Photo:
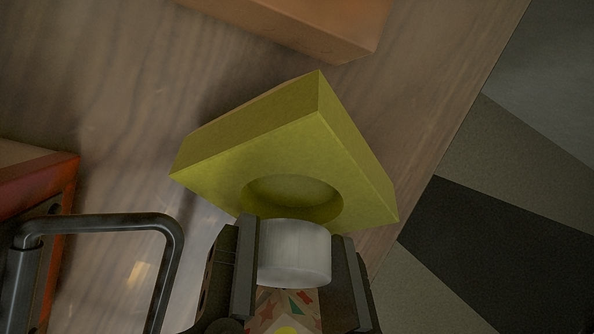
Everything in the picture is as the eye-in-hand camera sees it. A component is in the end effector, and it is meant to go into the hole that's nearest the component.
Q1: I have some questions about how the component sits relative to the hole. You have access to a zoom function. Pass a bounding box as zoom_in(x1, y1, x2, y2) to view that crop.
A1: zoom_in(200, 134, 400, 334)
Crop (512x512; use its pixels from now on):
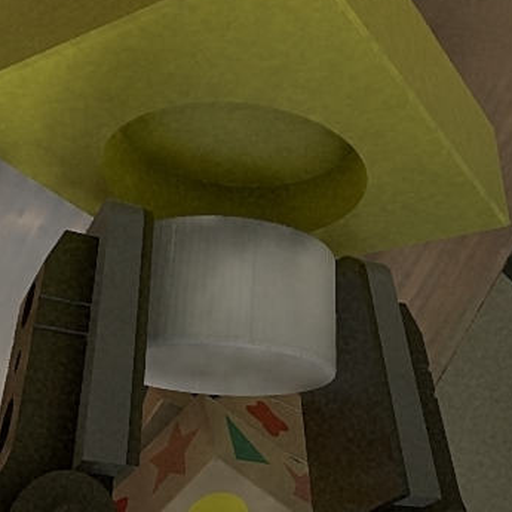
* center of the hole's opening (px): (233, 180)
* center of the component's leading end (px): (225, 258)
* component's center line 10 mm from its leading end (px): (221, 318)
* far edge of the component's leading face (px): (222, 291)
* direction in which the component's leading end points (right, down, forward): [0.05, -0.84, 0.55]
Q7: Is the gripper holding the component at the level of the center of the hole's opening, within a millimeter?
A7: no
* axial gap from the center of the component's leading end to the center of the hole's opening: 7.5 mm
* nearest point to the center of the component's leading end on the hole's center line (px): (229, 223)
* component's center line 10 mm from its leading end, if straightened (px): (220, 316)
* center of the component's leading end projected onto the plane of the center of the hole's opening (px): (229, 218)
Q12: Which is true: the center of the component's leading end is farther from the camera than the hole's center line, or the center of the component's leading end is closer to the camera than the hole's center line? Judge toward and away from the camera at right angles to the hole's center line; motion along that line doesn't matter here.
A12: farther
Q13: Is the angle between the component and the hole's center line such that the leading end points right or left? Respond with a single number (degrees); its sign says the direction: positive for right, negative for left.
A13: -1
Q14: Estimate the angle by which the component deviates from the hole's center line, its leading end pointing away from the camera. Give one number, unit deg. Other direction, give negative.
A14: -4
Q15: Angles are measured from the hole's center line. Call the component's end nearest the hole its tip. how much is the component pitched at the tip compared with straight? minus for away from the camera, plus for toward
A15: +4°
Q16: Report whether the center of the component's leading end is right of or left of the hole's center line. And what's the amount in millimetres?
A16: 0.1 mm left
